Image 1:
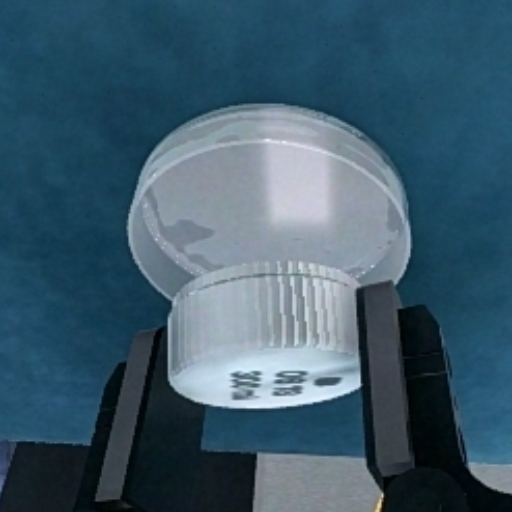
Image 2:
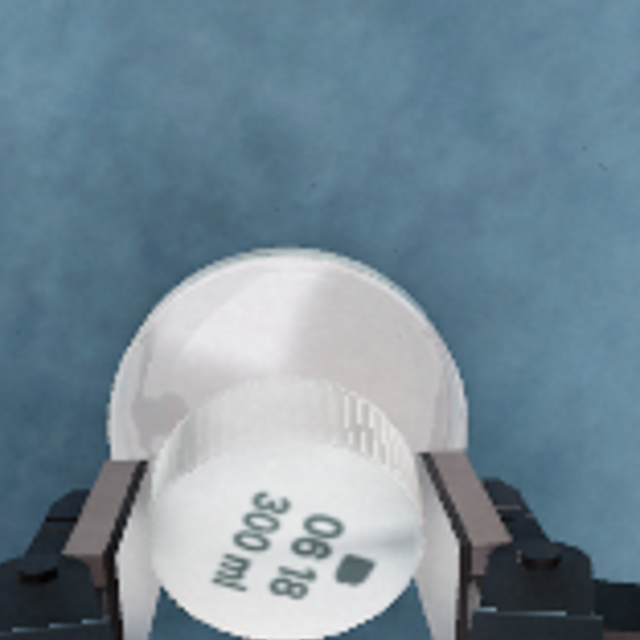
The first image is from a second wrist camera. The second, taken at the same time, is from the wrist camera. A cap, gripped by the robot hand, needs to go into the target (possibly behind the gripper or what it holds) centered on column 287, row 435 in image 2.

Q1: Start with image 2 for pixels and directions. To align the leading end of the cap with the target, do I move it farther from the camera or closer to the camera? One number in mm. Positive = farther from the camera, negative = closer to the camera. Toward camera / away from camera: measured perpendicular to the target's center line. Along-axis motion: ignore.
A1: -3
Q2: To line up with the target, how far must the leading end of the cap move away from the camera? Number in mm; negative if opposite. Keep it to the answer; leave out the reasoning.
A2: -3
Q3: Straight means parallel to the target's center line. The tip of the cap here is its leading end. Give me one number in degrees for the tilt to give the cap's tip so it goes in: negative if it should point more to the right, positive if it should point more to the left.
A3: -1.6°
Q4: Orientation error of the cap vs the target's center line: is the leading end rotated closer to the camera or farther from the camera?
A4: closer
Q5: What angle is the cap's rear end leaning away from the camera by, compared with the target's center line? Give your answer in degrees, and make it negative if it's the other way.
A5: +15.9
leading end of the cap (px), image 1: [269, 302]
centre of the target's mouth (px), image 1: [269, 251]
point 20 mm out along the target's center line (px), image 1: [263, 328]
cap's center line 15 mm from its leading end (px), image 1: [273, 372]
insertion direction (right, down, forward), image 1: [0.04, -0.76, 0.65]
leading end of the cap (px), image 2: [284, 479]
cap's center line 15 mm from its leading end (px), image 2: [286, 541]
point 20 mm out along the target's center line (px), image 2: [287, 480]
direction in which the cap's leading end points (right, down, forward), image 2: [-0.02, -0.49, 0.87]
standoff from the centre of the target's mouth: 11 mm
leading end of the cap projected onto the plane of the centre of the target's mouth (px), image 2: [284, 454]
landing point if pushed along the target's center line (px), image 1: [272, 262]
